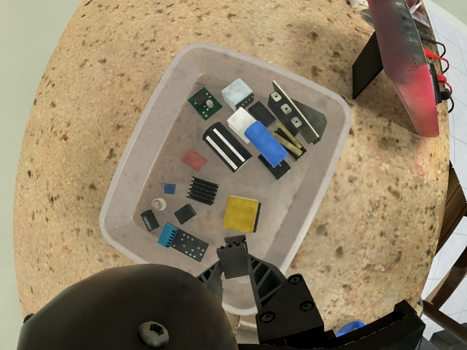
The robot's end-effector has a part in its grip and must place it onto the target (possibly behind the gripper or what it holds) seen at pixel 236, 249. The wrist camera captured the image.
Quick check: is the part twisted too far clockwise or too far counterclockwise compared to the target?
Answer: counterclockwise

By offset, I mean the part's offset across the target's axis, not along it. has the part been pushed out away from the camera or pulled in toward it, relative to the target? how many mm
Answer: pulled in toward the camera, 5 mm

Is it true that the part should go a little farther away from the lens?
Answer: Yes

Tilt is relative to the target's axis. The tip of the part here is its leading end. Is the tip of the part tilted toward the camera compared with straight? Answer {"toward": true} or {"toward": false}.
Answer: {"toward": true}
